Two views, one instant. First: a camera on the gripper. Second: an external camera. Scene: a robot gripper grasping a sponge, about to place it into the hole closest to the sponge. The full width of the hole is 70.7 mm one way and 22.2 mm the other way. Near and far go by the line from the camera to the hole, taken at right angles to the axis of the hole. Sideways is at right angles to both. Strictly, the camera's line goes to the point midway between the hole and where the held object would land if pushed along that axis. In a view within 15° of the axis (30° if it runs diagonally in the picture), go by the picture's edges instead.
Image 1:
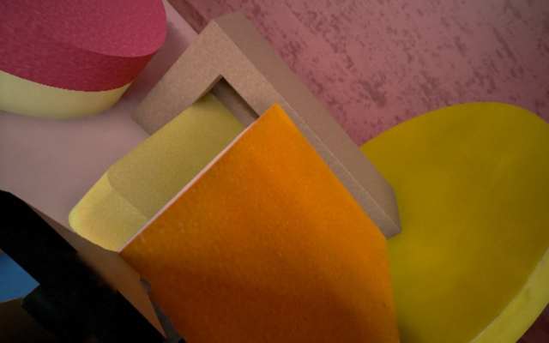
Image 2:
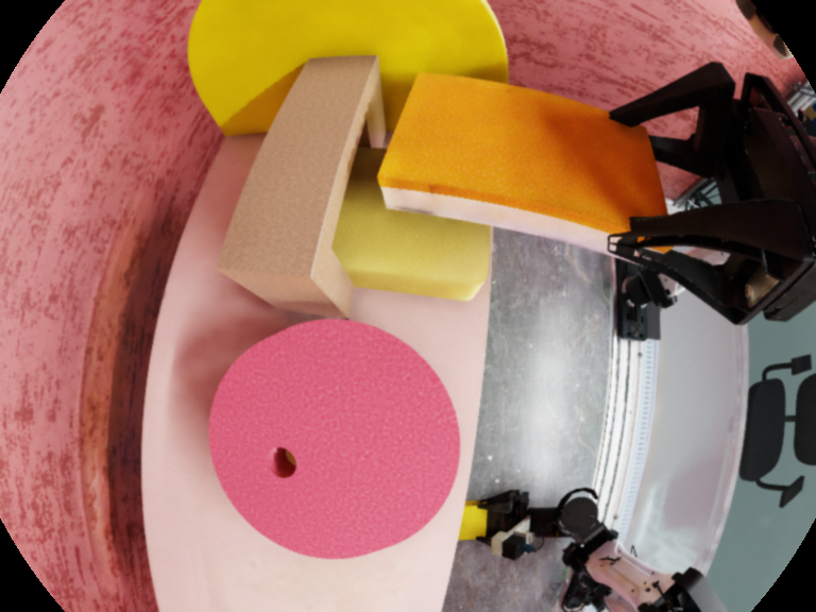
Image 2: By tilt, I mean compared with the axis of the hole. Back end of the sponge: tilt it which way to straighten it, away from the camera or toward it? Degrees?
Away from the camera, 6°

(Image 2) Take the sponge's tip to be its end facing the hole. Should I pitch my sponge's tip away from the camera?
No.

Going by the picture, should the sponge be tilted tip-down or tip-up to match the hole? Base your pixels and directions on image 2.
tip-down

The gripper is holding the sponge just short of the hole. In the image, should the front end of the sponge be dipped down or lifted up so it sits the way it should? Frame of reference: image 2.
down

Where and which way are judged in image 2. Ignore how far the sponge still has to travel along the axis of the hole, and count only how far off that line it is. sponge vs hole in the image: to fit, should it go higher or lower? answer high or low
low
